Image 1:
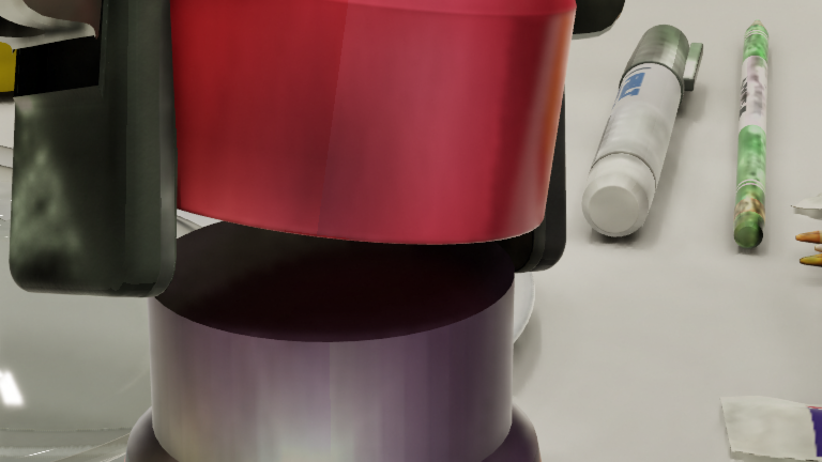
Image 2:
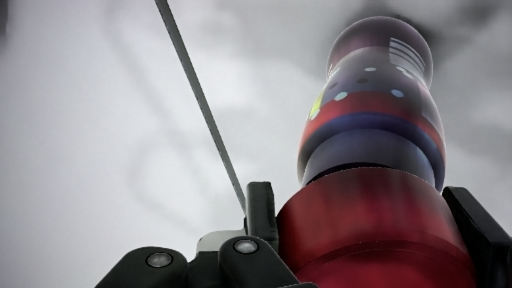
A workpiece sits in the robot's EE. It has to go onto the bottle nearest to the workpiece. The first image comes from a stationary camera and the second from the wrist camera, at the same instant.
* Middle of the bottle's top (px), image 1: (329, 269)
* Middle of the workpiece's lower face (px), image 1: (320, 188)
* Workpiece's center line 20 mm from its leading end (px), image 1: (343, 11)
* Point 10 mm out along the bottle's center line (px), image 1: (328, 186)
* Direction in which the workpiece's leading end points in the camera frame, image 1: [-0.13, 0.97, 0.21]
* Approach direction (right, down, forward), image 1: [0.00, 0.94, 0.35]
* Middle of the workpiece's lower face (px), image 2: (359, 239)
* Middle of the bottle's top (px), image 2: (364, 218)
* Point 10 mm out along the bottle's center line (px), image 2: (362, 241)
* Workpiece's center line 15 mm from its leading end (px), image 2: (367, 277)
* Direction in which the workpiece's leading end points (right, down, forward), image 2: [0.02, -0.54, 0.84]
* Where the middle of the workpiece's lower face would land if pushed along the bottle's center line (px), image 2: (362, 216)
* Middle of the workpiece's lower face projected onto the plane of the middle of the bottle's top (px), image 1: (321, 269)
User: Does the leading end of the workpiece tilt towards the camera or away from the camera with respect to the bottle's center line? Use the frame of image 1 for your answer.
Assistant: Towards
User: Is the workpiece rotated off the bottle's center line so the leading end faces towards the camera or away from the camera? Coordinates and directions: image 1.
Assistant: Towards
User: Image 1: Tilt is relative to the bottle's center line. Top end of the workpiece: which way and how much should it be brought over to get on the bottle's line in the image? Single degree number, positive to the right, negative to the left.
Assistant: -8°
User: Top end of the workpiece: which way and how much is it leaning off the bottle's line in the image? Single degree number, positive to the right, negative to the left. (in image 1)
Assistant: 8°
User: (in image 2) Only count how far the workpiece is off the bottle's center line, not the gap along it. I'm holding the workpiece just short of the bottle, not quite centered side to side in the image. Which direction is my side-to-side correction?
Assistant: Rightward.
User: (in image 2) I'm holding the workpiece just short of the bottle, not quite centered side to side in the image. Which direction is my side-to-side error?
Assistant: Leftward.
